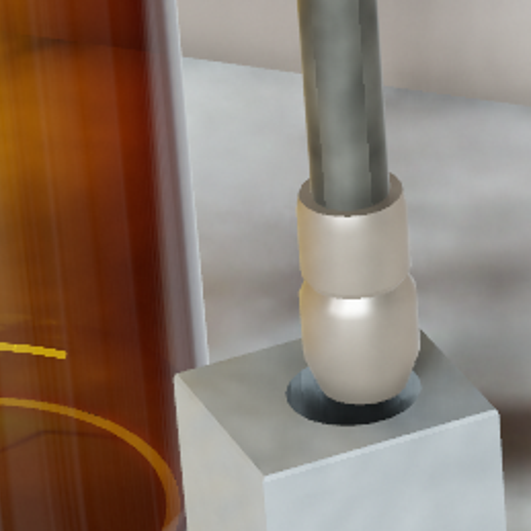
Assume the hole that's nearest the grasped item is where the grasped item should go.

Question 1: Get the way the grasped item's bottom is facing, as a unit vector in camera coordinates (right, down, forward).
[0.08, 0.87, 0.49]

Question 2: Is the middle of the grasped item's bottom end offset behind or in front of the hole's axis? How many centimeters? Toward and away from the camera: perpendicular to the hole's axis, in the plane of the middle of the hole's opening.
0.14 cm in front

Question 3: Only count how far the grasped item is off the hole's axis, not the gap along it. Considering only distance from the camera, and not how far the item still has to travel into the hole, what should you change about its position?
Move it farther from the camera

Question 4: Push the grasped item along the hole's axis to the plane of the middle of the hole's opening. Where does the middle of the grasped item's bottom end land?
(365, 395)

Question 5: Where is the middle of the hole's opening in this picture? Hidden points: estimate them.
(353, 390)

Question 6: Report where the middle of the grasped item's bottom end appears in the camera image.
(364, 389)

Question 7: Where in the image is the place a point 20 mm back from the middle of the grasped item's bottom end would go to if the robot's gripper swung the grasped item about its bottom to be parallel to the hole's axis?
(353, 236)

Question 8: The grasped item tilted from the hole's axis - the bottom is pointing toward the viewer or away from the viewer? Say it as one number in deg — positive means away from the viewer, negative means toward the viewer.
0

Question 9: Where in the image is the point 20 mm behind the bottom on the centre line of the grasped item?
(353, 235)

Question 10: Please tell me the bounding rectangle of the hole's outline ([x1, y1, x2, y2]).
[286, 355, 420, 425]
